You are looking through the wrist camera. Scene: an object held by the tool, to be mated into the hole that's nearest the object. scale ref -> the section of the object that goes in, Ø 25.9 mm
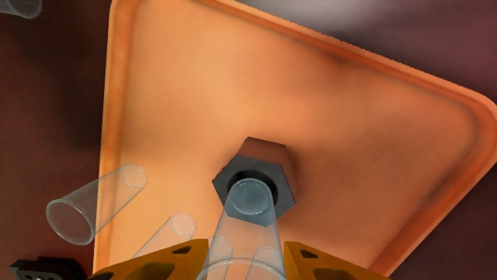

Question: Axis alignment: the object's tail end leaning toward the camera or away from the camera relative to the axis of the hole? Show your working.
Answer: Leading end at [250, 197]
30 mm back along its center line: [246, 239]
If it were straight, that would be at [234, 238]
The difference has a component of 3.3 px toward the camera
At about 1.76 px/mm, that's 3.3 / 1.76 = 1.9 mm
Its tail end leans asin(1.9 / 30) = 4° that way, so its leading end points away from the camera
Final answer: Toward

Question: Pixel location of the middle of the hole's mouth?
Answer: [252, 193]

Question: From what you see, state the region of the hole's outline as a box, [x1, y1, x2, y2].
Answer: [227, 169, 278, 214]

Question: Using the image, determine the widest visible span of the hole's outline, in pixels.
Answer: 53 px

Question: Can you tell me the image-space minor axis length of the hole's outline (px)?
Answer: 43 px

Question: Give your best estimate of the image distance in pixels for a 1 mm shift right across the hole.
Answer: 1.8

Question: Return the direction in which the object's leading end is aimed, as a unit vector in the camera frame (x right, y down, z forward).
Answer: [0.06, -0.35, 0.93]

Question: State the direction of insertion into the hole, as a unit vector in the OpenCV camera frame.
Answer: [0.23, -0.35, 0.91]

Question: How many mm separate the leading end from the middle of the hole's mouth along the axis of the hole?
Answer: 3.8 mm

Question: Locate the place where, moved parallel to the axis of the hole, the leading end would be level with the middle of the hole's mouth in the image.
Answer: [251, 193]
